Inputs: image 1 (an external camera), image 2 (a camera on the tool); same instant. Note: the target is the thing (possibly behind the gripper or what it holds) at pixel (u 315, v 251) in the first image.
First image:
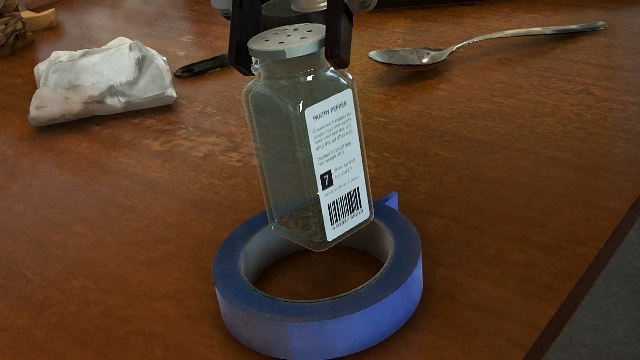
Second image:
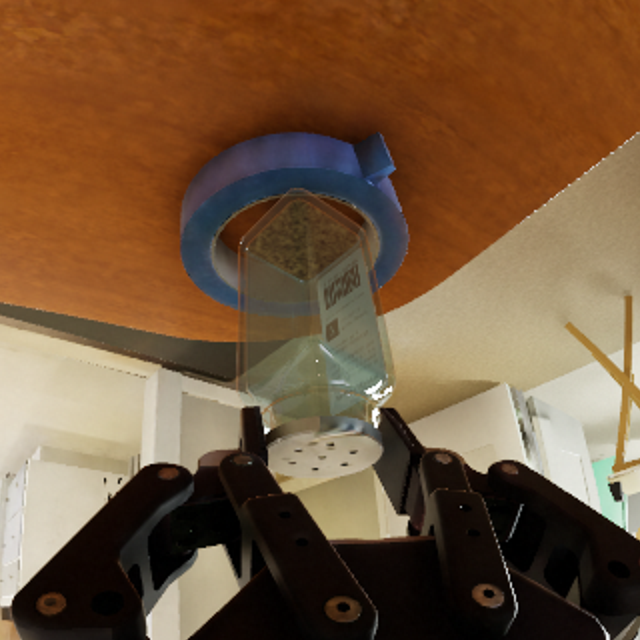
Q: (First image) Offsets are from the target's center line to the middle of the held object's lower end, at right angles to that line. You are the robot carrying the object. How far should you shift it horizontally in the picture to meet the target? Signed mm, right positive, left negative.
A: -6 mm
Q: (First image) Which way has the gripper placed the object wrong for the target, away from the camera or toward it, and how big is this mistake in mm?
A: Away from the camera, 16 mm.
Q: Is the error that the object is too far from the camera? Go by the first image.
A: Yes
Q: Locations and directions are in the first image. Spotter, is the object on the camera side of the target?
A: No
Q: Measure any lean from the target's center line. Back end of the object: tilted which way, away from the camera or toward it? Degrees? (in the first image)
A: Away from the camera, 5°
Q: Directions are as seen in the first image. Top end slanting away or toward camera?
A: away
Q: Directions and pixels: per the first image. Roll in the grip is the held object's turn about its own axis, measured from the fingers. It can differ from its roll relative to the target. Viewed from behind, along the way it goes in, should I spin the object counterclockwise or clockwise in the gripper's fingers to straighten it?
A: counterclockwise
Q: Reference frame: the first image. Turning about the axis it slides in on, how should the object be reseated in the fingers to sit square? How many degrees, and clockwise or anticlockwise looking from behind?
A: 33 degrees anticlockwise
